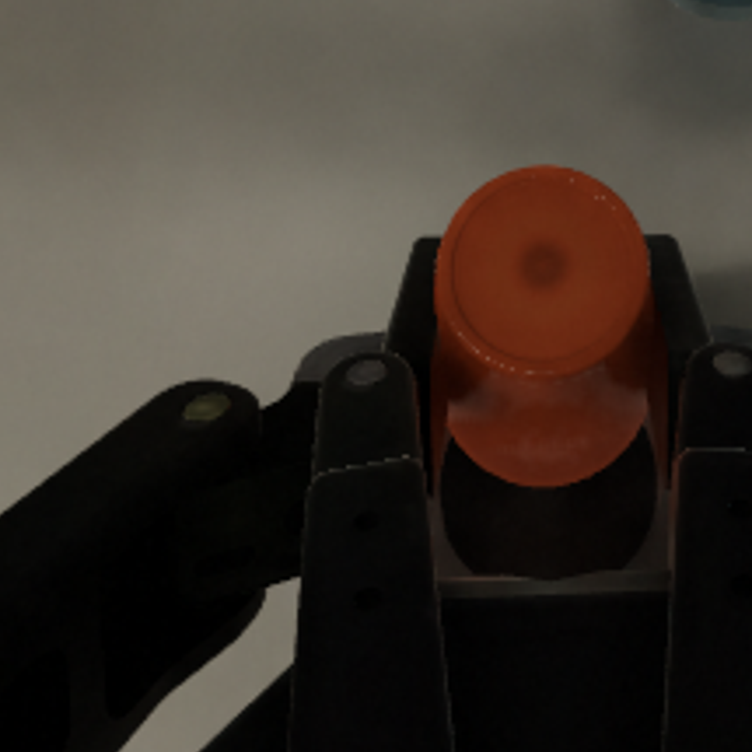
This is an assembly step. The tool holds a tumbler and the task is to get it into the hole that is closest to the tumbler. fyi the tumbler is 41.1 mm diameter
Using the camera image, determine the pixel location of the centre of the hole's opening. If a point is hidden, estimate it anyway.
[548, 456]
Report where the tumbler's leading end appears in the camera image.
[546, 360]
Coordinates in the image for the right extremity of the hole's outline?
[665, 456]
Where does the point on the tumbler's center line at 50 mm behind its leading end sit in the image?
[543, 269]
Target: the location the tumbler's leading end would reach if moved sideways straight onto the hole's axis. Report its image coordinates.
[548, 453]
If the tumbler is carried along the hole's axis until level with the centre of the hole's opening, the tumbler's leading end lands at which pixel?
[546, 363]
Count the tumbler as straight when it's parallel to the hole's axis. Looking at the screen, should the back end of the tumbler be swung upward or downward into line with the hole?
upward
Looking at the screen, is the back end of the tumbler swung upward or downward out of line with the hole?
downward
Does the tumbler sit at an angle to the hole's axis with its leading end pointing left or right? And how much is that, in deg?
0°
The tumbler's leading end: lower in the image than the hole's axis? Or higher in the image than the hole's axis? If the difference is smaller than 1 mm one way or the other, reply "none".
higher
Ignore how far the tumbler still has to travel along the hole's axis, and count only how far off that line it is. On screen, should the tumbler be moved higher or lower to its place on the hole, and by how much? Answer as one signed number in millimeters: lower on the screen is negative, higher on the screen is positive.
-15 mm
